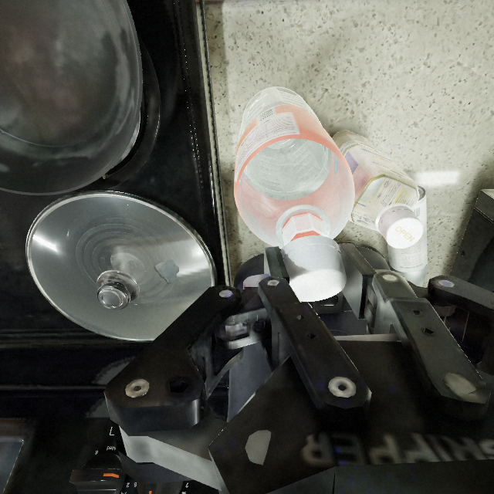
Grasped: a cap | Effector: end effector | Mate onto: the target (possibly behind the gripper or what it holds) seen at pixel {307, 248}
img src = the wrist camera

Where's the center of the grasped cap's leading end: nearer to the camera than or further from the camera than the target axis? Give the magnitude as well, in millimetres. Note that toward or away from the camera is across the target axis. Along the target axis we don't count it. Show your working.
Leading end at (308, 253), target at (307, 248)
Gap along the axis ≈ 9.0 mm
Pushed straight on, it lands at (306, 244)
Its miss has a component of 4.4 px nearer to the camera
Scale that way ≈ 1.54 px/mm
Offset = 4.4 / 1.54 = 2.9 mm
Final answer: 2.9 mm nearer

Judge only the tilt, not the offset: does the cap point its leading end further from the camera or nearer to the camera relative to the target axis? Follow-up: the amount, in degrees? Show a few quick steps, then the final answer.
If it were straight, the cap would be seen about 35° from end-on
It's seen about 56° from end-on
Its tail end leans 56 - 35 = 21° further from the camera, so its leading end points nearer to the camera
Final answer: 21° nearer
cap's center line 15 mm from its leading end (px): (313, 278)
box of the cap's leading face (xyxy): [278, 234, 338, 270]
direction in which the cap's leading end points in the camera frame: [-0.06, -0.80, 0.60]
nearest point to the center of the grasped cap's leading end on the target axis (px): (309, 258)
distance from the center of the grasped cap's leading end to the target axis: 2.9 mm
